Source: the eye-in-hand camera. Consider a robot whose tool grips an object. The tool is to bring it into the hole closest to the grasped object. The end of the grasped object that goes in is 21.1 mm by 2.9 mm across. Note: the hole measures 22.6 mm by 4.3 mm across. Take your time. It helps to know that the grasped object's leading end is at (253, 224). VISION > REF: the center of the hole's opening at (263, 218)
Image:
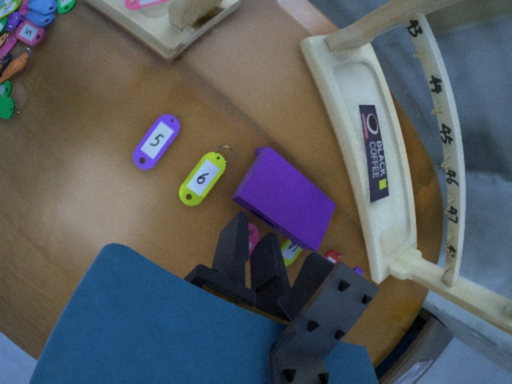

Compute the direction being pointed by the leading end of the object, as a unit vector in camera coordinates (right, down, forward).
[0.48, -0.82, 0.31]

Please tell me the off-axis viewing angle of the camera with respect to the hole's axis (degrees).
73°

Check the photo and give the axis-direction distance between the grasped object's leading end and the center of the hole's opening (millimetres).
6.5 mm

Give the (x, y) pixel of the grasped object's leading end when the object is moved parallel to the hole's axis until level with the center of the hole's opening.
(257, 217)

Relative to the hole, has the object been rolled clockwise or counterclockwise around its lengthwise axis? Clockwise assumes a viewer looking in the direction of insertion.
Clockwise

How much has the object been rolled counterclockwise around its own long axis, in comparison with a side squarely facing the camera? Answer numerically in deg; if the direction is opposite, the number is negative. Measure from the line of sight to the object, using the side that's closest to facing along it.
-34

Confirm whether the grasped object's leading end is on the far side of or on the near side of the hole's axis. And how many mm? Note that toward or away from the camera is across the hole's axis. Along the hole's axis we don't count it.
Hard to tell from this view: somewhere between 0.0 mm and 11.0 mm to the far side. I'd look again from closer, or from another side.

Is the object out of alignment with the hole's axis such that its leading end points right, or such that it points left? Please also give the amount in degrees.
Right, 1°

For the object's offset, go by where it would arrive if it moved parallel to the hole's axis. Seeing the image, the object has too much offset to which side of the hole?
The left
